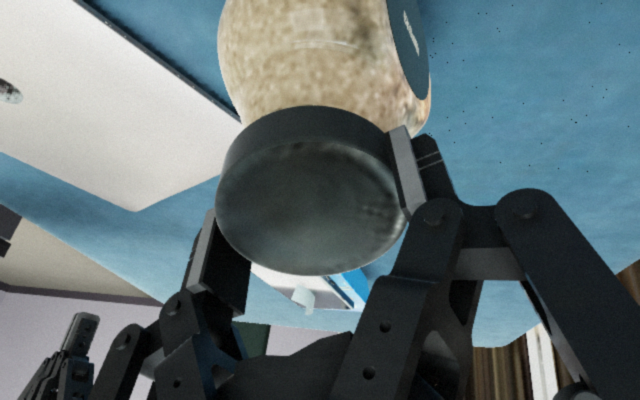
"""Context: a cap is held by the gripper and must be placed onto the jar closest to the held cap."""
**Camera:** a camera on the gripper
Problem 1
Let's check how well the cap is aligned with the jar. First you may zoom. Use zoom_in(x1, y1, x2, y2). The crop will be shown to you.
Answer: zoom_in(150, 70, 420, 340)
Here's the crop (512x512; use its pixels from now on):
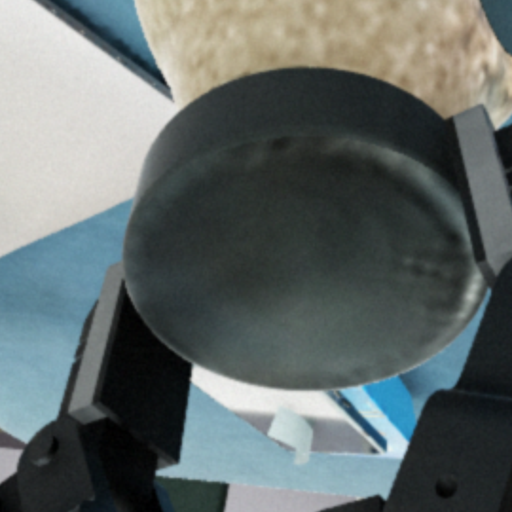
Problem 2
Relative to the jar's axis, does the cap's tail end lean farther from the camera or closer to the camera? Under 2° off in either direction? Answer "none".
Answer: closer
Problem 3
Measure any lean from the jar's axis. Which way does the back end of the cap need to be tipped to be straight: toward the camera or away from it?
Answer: The back end needs to be tipped away from the camera.
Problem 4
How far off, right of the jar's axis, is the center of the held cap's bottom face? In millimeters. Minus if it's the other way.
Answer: -0.1
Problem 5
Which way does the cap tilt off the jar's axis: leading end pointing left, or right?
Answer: left
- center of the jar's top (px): [318, 157]
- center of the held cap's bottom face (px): [308, 214]
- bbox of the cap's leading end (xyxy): [137, 66, 477, 324]
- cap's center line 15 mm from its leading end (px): [308, 269]
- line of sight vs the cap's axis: 41°
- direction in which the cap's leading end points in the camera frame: [-0.01, -0.69, 0.72]
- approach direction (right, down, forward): [0.13, -0.87, 0.48]
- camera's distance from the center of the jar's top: 15.7 cm
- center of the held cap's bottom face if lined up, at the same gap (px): [309, 214]
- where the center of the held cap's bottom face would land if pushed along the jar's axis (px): [317, 158]
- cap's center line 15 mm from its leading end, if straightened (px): [297, 283]
